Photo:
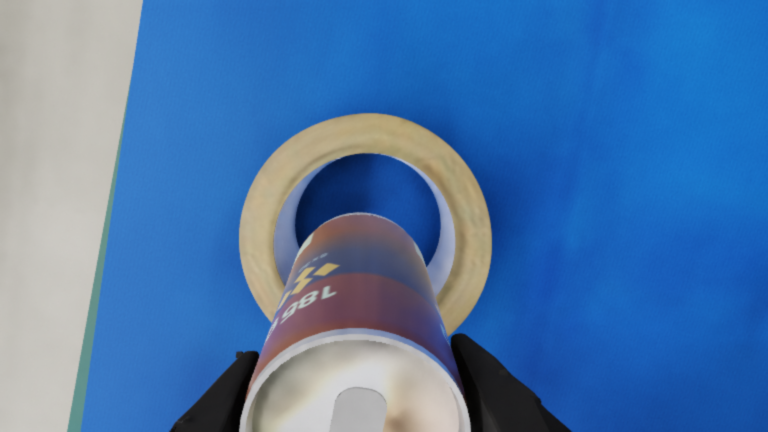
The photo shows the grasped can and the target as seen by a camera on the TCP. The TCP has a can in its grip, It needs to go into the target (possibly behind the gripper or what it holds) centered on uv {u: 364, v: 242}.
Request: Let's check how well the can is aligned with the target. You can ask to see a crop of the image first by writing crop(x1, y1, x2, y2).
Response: crop(130, 22, 540, 432)
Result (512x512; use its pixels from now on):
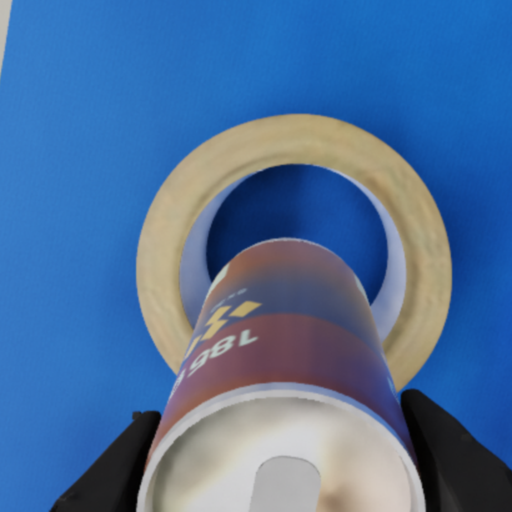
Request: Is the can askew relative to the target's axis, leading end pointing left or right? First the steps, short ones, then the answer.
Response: Leading end at (287, 312)
50 mm back along its center line: (285, 384)
If it were straight, that would be at (279, 357)
The difference has a component of 5.6 px right
At about 3.98 px/mm, that's 5.6 / 3.98 = 1.4 mm
Its back end leans asin(1.4 / 50) = 2° that way, so its leading end points left
Answer: left
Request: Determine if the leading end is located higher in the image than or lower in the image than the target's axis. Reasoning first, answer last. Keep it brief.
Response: Leading end at (287, 312), target at (292, 275)
Gap along the axis ≈ 11.5 mm
Pushed straight in, it lands at (288, 305)
Its miss has a component of 29.6 px down in the image
Scale that way ≈ 2.9 px/mm
Offset = 29.6 / 2.9 = 10.2 mm
Answer: lower
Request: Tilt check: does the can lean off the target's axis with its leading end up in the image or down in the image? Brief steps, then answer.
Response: Leading end at (287, 312)
50 mm back along its center line: (285, 384)
If it were straight, that would be at (279, 357)
The difference has a component of 27.6 px down in the image
At about 3.87 px/mm, that's 27.6 / 3.87 = 7.1 mm
Its back end leans asin(7.1 / 50) = 8° that way, so its leading end points up in the image
Answer: up
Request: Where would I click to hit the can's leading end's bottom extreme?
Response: (287, 383)
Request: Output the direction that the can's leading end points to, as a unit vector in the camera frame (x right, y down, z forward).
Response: [-0.03, -0.26, 0.97]
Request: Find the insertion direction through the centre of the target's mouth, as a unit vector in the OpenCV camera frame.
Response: [-0.01, -0.12, 0.99]
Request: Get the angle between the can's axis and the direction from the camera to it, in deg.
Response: 21
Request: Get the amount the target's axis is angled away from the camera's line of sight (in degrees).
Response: 10
